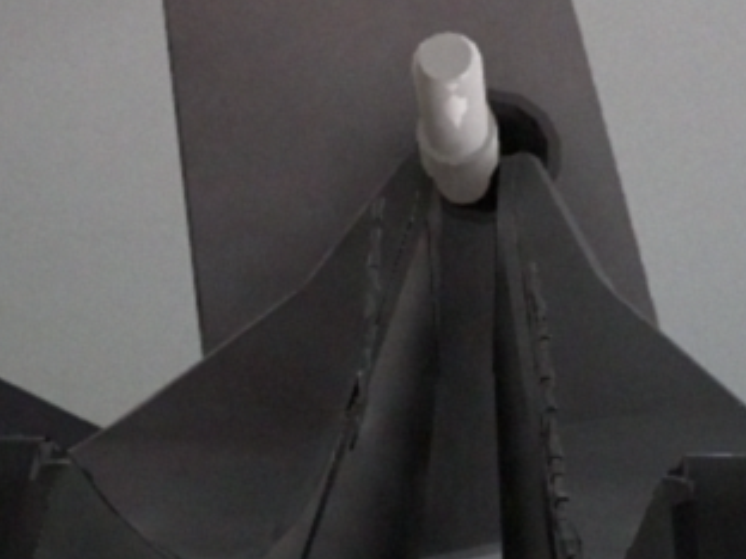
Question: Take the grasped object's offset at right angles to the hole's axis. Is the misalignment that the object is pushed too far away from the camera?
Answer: No

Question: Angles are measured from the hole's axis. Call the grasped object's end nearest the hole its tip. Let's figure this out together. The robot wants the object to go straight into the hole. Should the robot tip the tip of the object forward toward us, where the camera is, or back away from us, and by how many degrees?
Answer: Forward toward us, 2 degrees.

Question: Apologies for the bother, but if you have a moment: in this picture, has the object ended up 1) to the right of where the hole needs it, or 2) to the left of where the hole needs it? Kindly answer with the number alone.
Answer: 2

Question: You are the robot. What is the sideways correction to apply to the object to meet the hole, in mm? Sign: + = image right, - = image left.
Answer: +2.5 mm

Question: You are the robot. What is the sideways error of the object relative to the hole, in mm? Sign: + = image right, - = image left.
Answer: -2.5 mm

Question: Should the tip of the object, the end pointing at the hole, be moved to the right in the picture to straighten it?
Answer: Yes

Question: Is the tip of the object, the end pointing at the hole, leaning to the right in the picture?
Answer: No

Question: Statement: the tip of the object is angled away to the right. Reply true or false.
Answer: false
